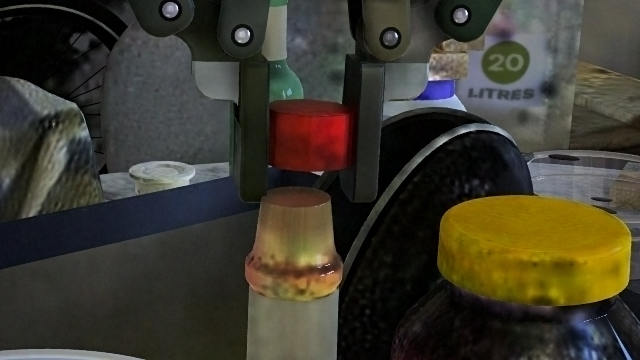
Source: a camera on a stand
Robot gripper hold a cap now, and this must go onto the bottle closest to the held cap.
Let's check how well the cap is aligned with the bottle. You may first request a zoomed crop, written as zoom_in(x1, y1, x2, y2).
zoom_in(190, 30, 370, 210)
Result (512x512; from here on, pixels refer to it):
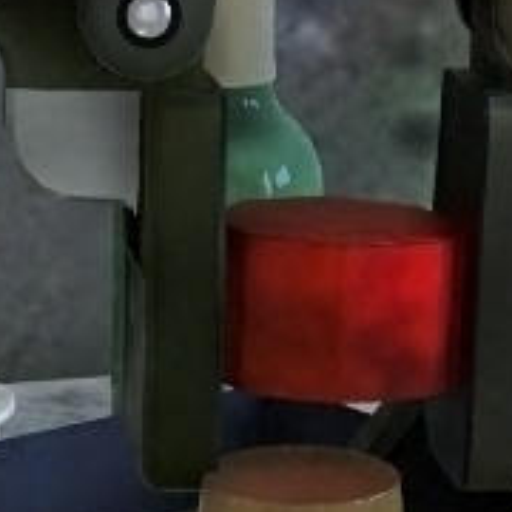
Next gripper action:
Tilt the cap's top 3.2° to the near side, pivoting on its bottom. Move the cap 2.4 mm left and 9.2 mm to the near side. Then guide it straight on.
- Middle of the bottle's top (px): (301, 473)
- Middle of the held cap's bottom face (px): (330, 372)
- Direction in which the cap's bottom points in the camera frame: [-0.05, 0.97, 0.24]
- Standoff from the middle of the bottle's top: 7.0 mm
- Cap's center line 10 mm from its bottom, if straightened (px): (332, 269)
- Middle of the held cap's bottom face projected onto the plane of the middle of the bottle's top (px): (328, 444)
